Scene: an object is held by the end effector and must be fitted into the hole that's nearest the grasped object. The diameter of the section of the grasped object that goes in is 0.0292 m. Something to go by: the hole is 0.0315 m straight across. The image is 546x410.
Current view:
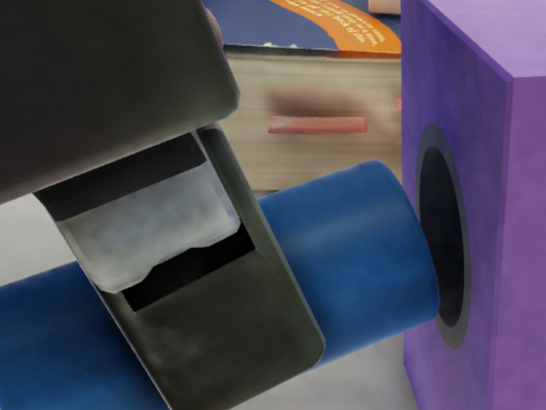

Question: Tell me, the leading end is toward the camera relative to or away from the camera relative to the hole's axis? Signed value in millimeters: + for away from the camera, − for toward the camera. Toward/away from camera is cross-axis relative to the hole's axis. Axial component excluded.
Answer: 0.1
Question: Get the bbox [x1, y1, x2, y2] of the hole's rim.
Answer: [419, 145, 464, 326]
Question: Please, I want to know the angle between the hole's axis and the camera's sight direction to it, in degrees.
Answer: 77
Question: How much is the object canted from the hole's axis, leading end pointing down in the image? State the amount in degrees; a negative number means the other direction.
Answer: -14
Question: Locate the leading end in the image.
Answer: (405, 238)
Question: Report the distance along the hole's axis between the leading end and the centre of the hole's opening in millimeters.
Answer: 5.9 mm
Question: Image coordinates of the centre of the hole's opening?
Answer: (439, 236)
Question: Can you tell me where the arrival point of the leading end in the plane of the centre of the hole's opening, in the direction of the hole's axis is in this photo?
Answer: (439, 234)
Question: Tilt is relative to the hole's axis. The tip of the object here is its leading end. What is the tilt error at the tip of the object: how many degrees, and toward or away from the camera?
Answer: 3° away from the camera
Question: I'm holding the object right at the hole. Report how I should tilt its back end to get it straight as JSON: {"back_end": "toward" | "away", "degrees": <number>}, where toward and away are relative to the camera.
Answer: {"back_end": "away", "degrees": 3}
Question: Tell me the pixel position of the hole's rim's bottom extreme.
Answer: (449, 327)
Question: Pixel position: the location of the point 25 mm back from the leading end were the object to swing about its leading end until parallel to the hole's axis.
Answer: (253, 254)
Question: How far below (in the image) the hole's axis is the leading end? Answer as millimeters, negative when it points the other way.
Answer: -0.3
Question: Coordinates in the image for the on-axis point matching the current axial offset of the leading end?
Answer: (406, 240)
